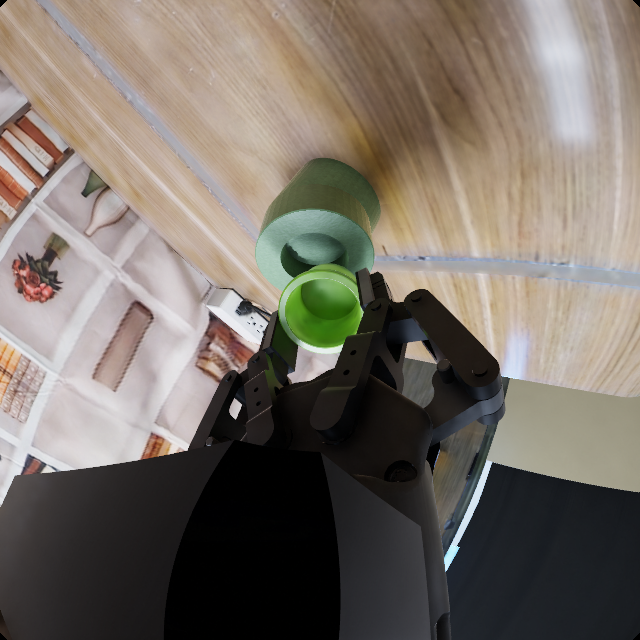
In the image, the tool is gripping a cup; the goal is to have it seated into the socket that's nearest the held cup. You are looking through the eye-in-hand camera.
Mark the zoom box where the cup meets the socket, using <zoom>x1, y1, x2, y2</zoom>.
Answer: <zoom>220, 150, 420, 350</zoom>
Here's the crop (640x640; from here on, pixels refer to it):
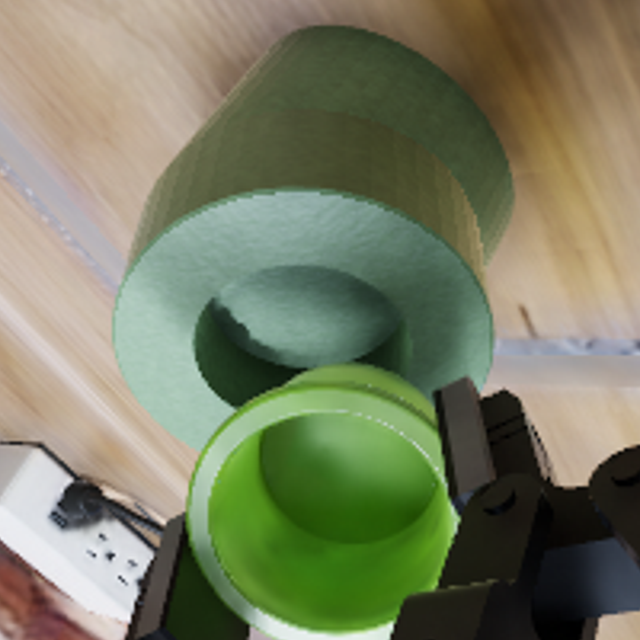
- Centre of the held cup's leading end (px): [350, 456]
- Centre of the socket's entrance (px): [301, 352]
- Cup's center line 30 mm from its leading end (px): [333, 516]
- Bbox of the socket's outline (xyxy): [193, 264, 410, 427]
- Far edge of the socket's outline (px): [300, 428]
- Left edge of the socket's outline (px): [193, 349]
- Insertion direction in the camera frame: [0.03, -0.79, 0.61]
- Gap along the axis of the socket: 22.5 mm
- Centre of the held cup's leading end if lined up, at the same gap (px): [296, 426]
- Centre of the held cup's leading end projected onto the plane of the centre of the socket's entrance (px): [351, 381]
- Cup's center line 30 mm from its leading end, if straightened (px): [348, 574]
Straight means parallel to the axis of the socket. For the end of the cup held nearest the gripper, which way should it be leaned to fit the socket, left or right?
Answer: right
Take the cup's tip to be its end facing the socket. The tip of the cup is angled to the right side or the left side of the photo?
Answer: It is angled to the right side.
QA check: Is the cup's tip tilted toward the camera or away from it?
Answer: The tip is tilted 26° away from the camera.
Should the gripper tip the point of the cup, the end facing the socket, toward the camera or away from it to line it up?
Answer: Toward the camera
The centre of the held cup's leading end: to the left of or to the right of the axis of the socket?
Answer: Right
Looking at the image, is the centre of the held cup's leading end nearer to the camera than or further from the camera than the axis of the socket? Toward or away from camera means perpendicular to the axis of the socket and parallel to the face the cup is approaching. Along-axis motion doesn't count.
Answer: Further
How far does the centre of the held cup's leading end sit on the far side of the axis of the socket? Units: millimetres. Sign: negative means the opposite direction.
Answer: 7.9
